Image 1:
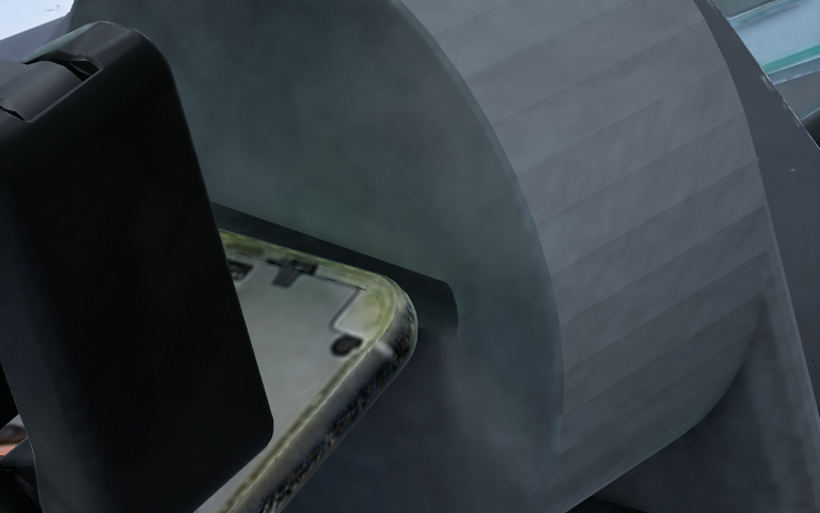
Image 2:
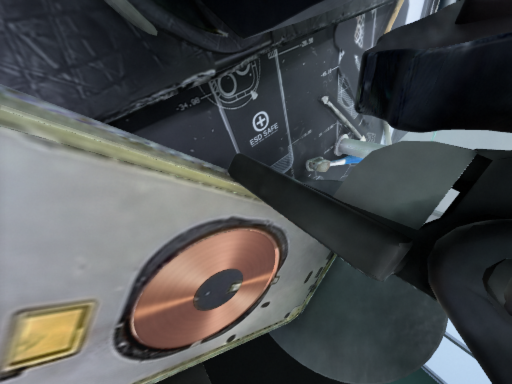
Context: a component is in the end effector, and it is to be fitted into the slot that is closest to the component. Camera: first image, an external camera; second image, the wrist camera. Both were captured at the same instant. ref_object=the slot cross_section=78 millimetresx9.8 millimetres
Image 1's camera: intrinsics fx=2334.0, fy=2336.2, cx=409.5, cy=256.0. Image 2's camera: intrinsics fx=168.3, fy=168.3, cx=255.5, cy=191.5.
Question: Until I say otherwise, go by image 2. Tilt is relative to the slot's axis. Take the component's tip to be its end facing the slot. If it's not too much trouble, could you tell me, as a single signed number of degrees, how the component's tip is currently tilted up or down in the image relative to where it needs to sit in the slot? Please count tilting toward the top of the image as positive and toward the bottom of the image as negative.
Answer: -5.9°
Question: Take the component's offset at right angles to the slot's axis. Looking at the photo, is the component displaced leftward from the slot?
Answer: No
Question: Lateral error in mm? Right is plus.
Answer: 2 mm
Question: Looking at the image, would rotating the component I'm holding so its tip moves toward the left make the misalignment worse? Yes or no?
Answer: No
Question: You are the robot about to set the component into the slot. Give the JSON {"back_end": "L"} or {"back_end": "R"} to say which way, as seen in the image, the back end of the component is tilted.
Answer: {"back_end": "L"}
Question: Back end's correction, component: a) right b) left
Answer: a
